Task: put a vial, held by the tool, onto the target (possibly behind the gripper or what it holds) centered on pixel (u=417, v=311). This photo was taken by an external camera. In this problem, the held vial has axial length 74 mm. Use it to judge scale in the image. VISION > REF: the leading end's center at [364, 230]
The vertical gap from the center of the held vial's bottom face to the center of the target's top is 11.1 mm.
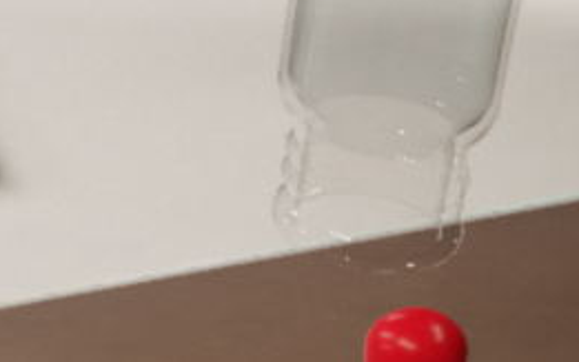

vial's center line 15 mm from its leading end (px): [384, 119]
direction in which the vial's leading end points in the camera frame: [-0.07, 0.85, 0.53]
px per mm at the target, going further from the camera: 2.5
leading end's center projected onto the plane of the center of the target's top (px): [362, 316]

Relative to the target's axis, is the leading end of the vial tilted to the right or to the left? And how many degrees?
7° left

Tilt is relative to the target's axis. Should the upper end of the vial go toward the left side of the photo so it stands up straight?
Yes

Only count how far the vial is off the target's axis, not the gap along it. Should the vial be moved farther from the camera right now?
Yes

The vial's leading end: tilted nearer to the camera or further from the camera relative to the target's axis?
further

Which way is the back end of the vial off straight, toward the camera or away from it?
Toward the camera, by 10°.
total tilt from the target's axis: 12°
